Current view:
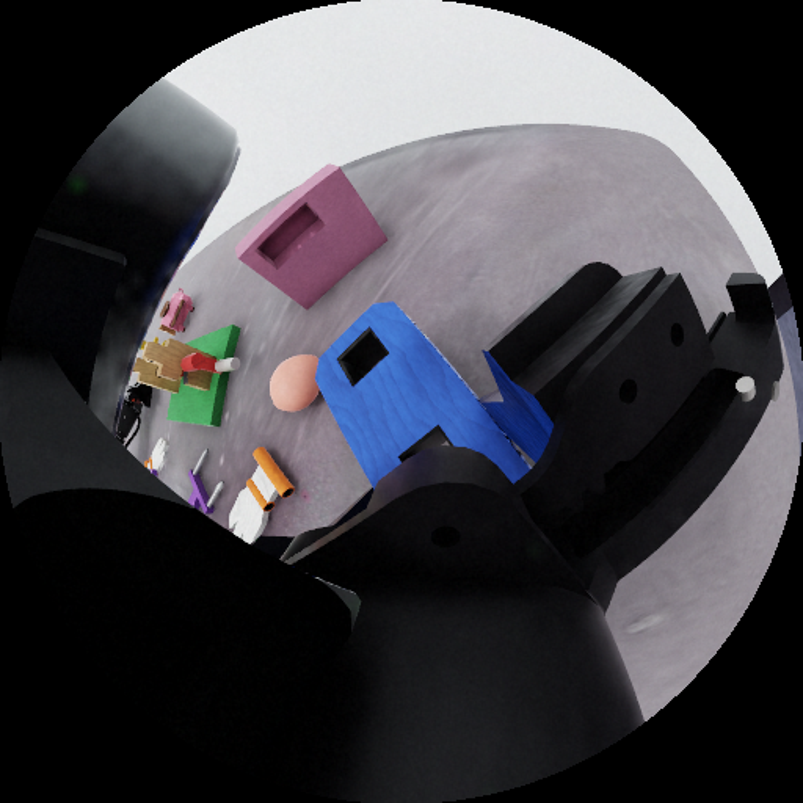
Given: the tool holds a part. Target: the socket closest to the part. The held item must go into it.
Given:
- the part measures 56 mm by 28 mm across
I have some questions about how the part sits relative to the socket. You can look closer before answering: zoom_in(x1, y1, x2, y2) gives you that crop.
zoom_in(100, 130, 490, 520)
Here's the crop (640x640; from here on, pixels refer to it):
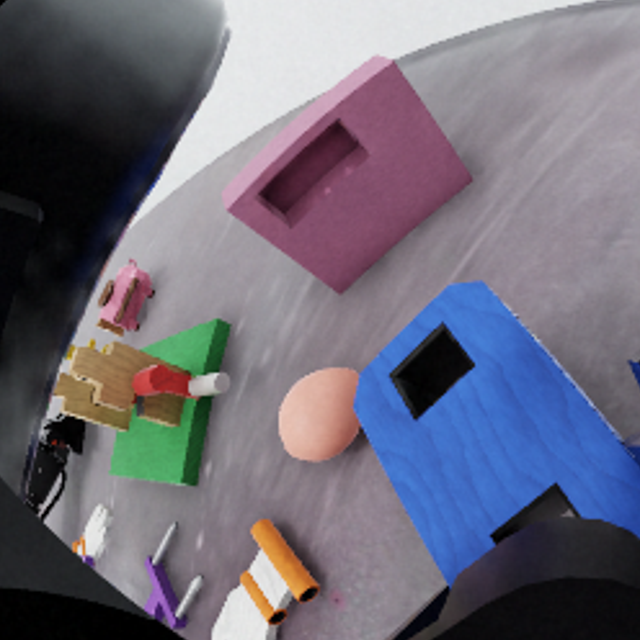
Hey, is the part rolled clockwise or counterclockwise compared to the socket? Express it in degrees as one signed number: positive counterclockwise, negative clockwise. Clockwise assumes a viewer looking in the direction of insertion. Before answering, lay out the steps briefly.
Across its leading end, its midline runs from (383, 388) to (474, 300)
Matched to the socket, that would run from (380, 386) to (477, 303)
So it's rolled about 5° counterclockwise
So: +5
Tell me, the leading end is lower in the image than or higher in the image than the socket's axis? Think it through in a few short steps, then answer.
Leading end at (427, 344), socket at (313, 174)
Gap along the axis ≈ 135.9 mm
Pushed straight in, it lands at (315, 189)
Its miss has a component of 15.0 px down in the image
Scale that way ≈ 1.61 px/mm
Offset = 15.0 / 1.61 = 9.3 mm
So: lower
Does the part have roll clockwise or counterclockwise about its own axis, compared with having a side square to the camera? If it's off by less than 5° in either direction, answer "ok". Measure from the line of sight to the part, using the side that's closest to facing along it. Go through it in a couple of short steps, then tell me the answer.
Across its leading end, its midline runs from (383, 388) to (474, 300)
Square to the camera, that would run from (374, 382) to (481, 309)
So it's rolled about 15° counterclockwise
So: counterclockwise
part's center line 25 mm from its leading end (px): (464, 397)
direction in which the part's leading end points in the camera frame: [-0.52, -0.75, 0.40]
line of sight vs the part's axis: 51°
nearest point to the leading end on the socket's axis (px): (426, 324)
